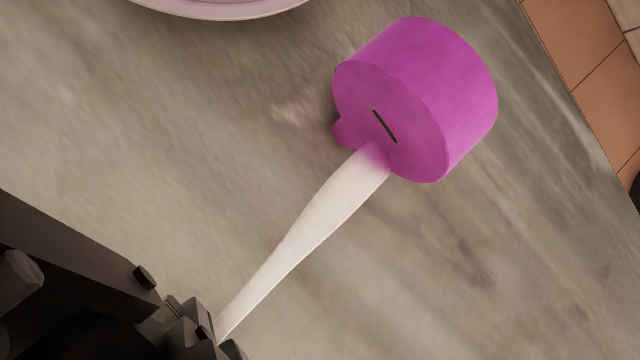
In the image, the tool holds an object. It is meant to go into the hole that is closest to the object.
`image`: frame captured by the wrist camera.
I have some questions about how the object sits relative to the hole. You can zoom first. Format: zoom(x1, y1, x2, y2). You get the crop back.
zoom(230, 50, 450, 270)
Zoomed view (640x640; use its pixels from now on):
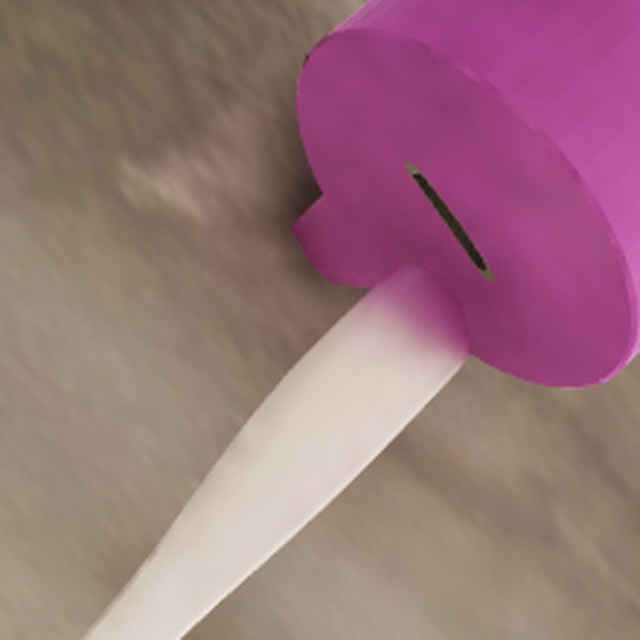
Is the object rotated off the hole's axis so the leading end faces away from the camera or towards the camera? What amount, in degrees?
Away, 13°
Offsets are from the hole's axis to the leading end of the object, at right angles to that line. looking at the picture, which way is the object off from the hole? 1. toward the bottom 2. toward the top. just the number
1
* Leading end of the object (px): [452, 291]
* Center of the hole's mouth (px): [451, 222]
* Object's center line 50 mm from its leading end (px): [230, 532]
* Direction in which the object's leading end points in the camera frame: [0.60, -0.61, 0.52]
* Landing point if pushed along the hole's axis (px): [486, 258]
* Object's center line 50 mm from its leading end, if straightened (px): [191, 534]
